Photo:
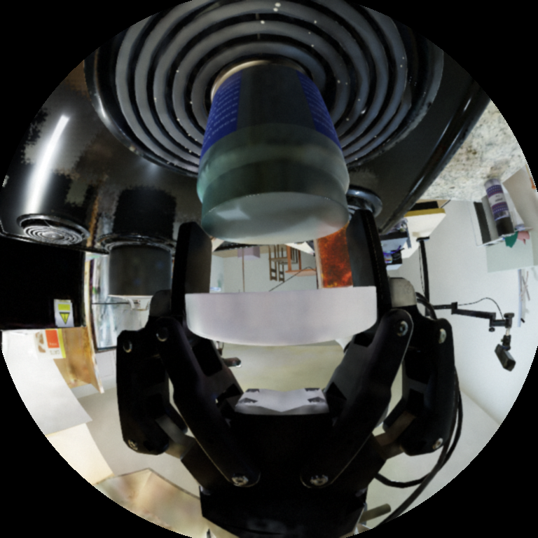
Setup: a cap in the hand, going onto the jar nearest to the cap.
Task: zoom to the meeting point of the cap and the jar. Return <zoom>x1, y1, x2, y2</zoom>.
<zoom>150, 80, 460, 390</zoom>
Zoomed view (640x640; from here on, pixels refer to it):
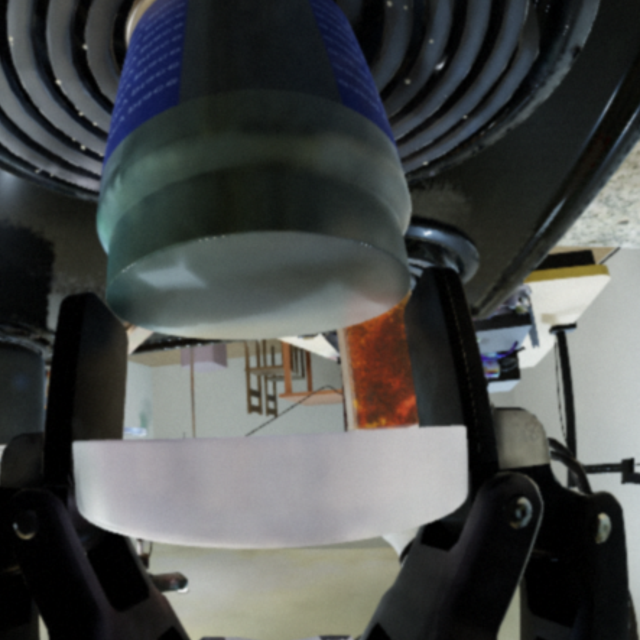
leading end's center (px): (267, 437)
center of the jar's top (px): (258, 305)
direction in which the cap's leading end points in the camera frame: [-0.02, -0.99, 0.13]
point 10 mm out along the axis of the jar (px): (260, 355)
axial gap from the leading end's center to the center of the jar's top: 25.3 mm
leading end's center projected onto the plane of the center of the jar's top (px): (260, 298)
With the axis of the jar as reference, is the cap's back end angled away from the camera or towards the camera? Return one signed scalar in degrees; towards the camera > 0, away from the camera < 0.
1.4
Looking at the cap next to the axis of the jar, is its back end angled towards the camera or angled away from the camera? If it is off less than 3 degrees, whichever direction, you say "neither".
neither
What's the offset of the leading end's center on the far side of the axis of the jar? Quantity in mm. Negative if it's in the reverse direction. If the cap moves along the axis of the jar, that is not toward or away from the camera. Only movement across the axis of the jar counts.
-4.1
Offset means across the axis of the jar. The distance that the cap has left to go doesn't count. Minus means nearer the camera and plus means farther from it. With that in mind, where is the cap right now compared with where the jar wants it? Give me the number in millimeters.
-4.1 mm
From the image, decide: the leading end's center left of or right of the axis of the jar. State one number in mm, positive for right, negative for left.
0.6
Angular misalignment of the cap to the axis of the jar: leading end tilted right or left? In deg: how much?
right, 1.0 degrees
